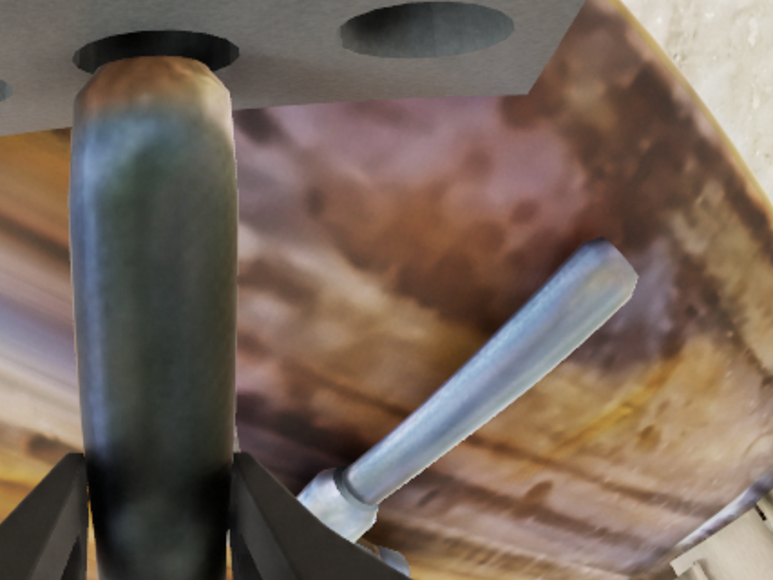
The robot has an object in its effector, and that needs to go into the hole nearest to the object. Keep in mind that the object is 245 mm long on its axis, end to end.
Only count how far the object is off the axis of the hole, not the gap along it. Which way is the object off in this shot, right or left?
It's off to the left.

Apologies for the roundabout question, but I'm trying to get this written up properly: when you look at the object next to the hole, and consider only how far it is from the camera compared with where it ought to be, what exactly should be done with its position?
Move it closer to the camera

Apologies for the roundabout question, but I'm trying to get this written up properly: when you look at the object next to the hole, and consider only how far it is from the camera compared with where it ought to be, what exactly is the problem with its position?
It's too far from the camera

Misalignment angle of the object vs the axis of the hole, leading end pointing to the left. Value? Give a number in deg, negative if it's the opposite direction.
0.4

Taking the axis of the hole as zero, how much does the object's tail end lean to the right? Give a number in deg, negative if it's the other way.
0.4

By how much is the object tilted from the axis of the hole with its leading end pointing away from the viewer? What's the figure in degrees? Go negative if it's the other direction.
-3.2

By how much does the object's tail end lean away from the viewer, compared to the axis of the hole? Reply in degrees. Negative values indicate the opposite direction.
3.2

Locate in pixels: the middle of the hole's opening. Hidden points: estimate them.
(155, 57)

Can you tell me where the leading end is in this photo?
(150, 69)

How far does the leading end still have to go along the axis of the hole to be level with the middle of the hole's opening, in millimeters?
1 mm

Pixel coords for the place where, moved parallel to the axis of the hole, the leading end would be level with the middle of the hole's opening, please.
(150, 63)

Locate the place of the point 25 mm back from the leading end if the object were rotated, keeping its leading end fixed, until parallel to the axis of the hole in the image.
(151, 215)
